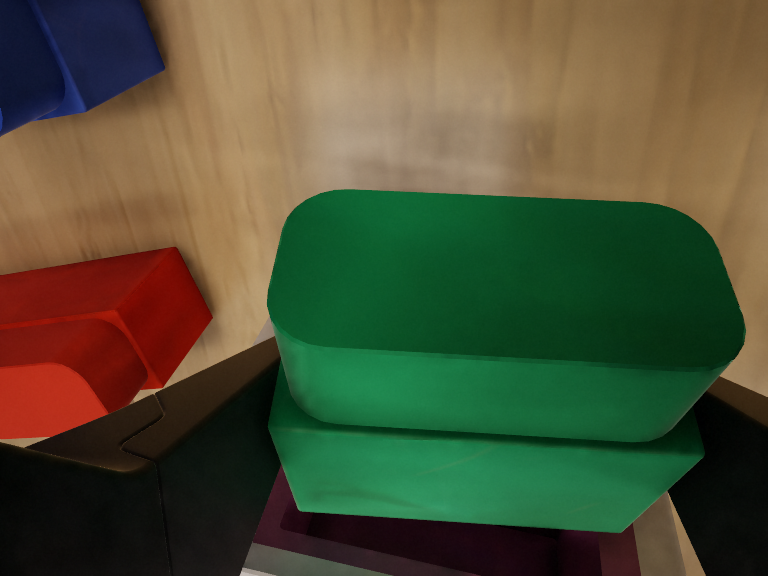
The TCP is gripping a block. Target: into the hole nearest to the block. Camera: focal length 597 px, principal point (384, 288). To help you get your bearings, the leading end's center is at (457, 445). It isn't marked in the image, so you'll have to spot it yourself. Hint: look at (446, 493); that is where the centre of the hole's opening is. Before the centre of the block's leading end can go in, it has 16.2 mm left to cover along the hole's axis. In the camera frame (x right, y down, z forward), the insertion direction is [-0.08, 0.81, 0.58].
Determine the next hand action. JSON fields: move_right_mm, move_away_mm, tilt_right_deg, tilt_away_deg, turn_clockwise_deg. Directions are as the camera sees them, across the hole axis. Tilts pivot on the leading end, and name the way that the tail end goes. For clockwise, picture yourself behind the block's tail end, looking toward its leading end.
{"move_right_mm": -0.1, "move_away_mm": -0.2, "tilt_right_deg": 0, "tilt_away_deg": 17, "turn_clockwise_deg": 8}
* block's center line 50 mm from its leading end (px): (490, 304)
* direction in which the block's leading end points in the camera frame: [0.00, 0.61, 0.79]
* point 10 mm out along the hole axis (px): (452, 464)
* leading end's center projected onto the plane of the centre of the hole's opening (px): (446, 492)
